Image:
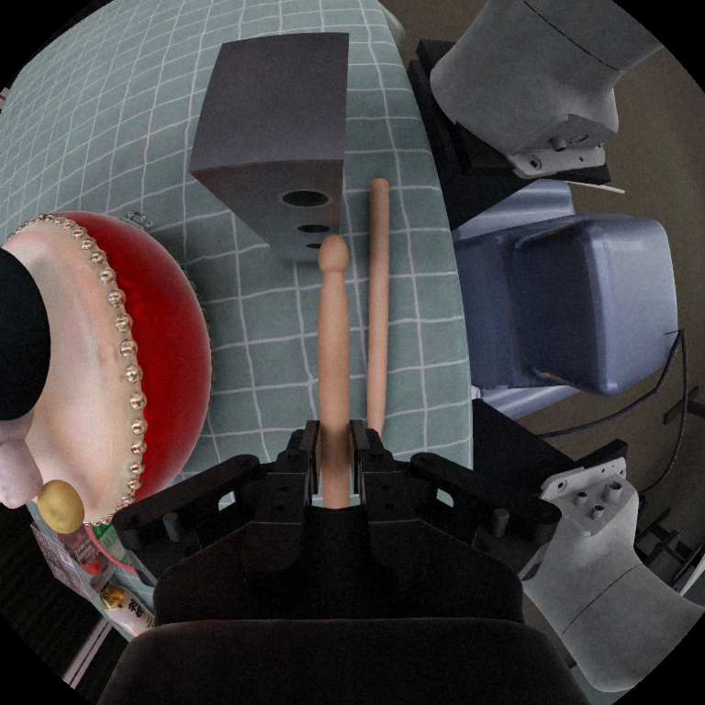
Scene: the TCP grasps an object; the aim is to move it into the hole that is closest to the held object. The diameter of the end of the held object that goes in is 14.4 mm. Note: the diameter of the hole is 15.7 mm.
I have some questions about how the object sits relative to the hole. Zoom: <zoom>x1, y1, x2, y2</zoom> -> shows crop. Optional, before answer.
<zoom>280, 200, 410, 330</zoom>
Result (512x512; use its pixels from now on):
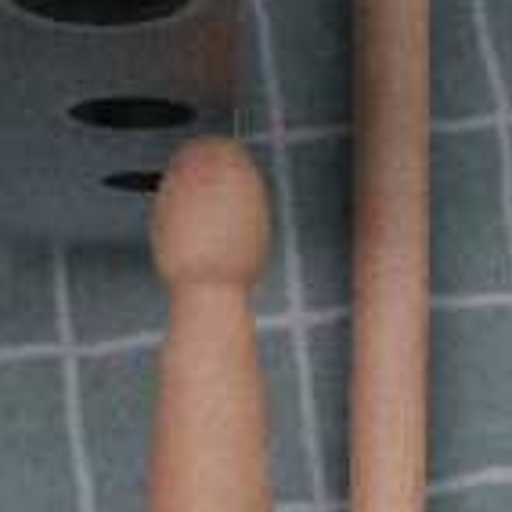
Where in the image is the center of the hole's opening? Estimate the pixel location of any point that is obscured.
(133, 113)
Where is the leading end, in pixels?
(211, 137)
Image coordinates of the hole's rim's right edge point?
(198, 115)
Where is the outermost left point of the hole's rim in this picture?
(68, 113)
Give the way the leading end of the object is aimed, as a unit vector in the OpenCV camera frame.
[0.00, -0.99, -0.15]
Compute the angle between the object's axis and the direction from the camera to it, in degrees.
76°
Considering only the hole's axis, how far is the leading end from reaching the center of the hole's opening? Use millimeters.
3 mm
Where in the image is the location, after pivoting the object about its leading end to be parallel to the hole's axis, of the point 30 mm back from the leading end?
(205, 384)
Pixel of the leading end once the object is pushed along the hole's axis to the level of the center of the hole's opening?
(211, 114)
